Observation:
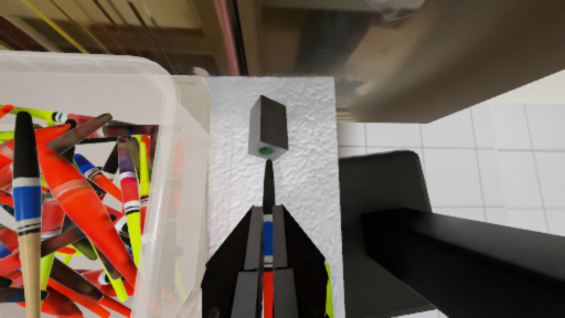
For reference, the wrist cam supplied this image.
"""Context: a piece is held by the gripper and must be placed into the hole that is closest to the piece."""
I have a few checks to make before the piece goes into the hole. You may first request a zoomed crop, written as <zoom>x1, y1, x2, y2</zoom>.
<zoom>230, 100, 350, 220</zoom>
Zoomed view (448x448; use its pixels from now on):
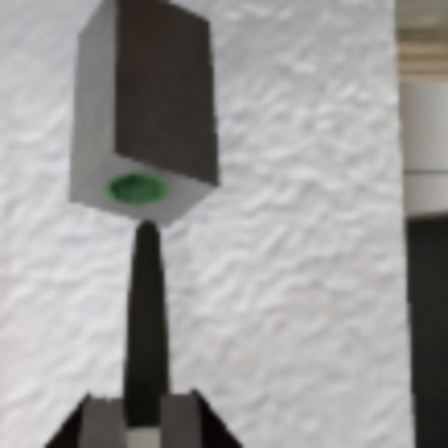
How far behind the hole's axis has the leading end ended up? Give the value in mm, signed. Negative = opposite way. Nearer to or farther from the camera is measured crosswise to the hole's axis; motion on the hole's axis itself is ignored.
6.6
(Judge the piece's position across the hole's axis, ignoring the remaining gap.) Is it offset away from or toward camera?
Away
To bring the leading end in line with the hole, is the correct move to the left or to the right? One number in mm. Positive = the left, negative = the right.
2.1
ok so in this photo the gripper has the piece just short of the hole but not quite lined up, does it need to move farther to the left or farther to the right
farther to the left
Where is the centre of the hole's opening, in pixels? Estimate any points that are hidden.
(137, 189)
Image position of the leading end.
(147, 224)
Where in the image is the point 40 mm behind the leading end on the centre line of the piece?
(147, 419)
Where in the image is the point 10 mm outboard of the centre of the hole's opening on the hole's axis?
(136, 233)
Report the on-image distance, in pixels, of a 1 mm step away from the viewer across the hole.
2.5
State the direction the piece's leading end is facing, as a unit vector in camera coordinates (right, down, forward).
[-0.04, -0.88, 0.47]
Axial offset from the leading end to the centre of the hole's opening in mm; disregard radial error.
4.3 mm
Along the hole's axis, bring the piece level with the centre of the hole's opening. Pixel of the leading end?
(146, 206)
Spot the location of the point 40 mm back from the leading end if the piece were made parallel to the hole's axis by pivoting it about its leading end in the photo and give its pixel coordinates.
(147, 419)
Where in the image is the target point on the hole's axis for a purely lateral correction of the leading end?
(136, 208)
